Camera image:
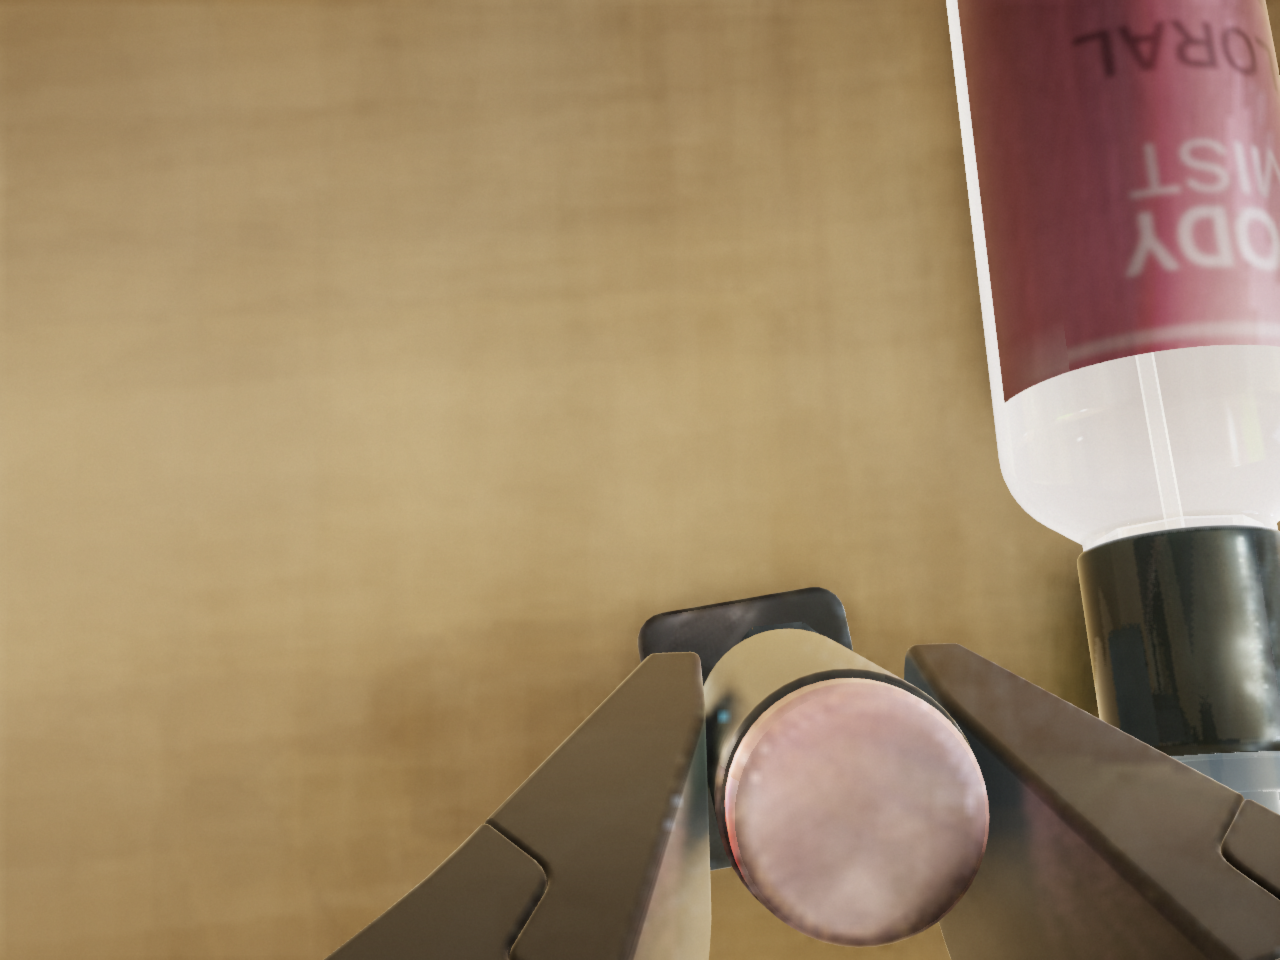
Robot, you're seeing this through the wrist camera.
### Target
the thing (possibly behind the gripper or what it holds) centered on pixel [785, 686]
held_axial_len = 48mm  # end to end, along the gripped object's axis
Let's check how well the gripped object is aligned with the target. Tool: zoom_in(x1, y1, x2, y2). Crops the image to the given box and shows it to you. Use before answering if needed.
zoom_in(510, 490, 980, 960)
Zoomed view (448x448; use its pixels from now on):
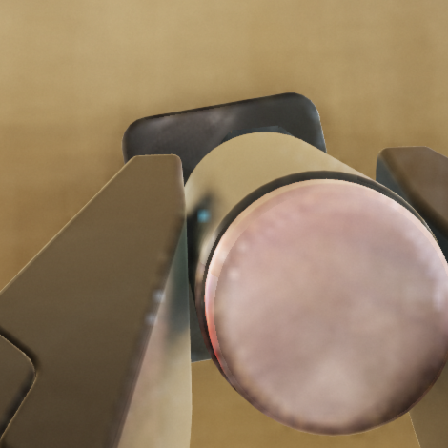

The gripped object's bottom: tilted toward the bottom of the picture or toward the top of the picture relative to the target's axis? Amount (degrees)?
Up, 12 degrees

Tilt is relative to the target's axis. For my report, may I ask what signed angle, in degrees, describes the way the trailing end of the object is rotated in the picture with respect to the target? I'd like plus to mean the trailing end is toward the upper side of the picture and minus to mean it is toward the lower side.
-12°
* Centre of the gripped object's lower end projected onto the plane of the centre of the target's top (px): [264, 222]
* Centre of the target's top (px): [262, 187]

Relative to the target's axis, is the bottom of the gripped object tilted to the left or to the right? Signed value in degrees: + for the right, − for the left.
0
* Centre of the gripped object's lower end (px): [265, 220]
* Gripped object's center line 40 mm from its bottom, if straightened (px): [314, 164]

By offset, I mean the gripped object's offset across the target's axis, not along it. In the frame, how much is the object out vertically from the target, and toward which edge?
3.5 mm, toward the bottom edge

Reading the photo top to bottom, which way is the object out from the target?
Toward the bottom
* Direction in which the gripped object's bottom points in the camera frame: [0.02, 0.06, 1.00]
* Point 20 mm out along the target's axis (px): [280, 159]
